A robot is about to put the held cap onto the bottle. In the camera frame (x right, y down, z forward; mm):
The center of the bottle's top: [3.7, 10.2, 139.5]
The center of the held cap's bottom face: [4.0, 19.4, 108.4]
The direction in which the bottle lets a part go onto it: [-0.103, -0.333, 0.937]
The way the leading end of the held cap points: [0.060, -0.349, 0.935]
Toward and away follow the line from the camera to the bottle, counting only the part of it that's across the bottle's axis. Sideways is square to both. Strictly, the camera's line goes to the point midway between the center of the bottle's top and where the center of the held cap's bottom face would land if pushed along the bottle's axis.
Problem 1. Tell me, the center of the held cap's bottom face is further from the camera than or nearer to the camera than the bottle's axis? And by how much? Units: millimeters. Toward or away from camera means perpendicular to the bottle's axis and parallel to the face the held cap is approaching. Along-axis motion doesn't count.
2.6 mm nearer
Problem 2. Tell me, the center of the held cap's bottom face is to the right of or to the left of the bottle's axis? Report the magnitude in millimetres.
2.5 mm left
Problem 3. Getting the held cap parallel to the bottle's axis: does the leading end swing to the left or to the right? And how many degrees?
9° left
